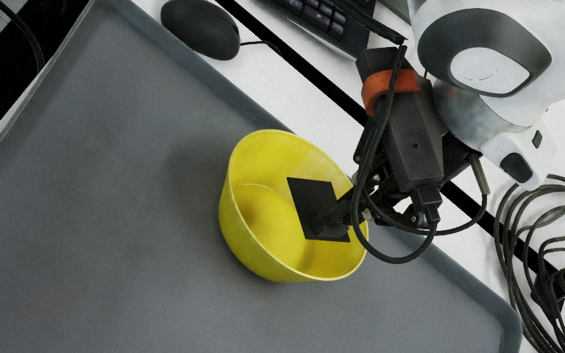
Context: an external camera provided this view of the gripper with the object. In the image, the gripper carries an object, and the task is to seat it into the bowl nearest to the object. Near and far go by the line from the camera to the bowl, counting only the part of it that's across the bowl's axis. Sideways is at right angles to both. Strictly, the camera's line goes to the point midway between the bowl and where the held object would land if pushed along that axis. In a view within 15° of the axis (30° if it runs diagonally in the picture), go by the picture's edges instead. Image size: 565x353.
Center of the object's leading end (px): (318, 210)
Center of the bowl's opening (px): (300, 202)
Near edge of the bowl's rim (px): (256, 237)
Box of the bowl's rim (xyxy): [231, 130, 366, 277]
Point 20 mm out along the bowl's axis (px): (312, 192)
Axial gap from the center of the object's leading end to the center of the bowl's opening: 9 mm
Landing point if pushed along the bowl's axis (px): (312, 214)

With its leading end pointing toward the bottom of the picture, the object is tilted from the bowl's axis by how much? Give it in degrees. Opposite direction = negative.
-1

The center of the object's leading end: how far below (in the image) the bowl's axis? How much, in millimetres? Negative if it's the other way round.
17

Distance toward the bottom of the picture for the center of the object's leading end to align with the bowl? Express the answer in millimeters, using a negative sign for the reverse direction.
-17

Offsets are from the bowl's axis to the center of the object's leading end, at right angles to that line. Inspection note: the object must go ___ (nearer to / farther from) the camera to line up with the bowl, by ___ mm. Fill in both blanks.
Nearer to, 2 mm

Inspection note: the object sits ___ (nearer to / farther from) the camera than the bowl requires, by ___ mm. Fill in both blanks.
Farther from, 2 mm

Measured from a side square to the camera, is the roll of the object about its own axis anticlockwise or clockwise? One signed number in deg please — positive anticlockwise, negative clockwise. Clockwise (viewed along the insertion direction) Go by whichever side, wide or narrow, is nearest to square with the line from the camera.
-31
